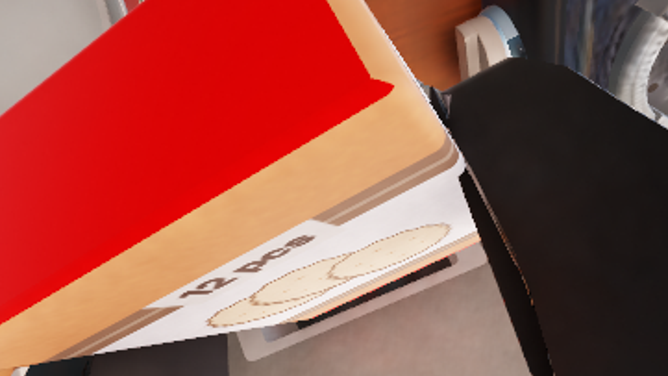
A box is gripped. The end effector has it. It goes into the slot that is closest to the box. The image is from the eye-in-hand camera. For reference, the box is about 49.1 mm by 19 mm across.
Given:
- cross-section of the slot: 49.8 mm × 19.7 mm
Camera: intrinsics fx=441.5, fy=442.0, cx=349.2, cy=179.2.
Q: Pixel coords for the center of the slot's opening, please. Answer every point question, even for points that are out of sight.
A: (343, 264)

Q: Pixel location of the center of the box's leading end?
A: (384, 237)

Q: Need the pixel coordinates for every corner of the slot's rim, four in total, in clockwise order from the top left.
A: (238, 266), (423, 185), (459, 262), (262, 346)

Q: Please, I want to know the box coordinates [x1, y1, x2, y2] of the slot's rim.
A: [238, 185, 459, 346]

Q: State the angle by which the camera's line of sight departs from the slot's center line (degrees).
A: 12.7 deg

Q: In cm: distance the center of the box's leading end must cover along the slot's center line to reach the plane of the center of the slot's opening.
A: Can't tell exactly when looking along the axis: probably 0.00 to 1.20 cm. A look from the side would help.

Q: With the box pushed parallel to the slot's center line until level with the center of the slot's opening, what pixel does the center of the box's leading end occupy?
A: (387, 242)

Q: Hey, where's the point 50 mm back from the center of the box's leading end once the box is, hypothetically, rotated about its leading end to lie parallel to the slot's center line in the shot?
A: (332, 172)

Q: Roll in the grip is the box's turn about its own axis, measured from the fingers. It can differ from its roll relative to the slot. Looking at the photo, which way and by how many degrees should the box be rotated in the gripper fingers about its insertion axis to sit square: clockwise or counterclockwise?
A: clockwise, 1.8°

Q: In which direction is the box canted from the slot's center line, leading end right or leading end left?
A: right

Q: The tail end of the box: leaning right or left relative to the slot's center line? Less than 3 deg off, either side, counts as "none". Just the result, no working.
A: left

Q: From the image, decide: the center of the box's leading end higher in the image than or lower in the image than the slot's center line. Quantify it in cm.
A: higher, 0.51 cm

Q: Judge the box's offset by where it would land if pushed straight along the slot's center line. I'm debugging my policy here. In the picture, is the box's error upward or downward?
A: Upward

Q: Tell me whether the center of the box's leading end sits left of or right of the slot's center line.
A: right

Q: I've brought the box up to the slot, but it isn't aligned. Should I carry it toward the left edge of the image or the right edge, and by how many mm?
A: The left edge, 10.6 mm

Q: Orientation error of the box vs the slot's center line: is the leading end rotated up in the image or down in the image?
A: up

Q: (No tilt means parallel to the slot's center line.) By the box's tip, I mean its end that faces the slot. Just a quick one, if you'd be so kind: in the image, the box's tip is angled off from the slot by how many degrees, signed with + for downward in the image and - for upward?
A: -2.9°
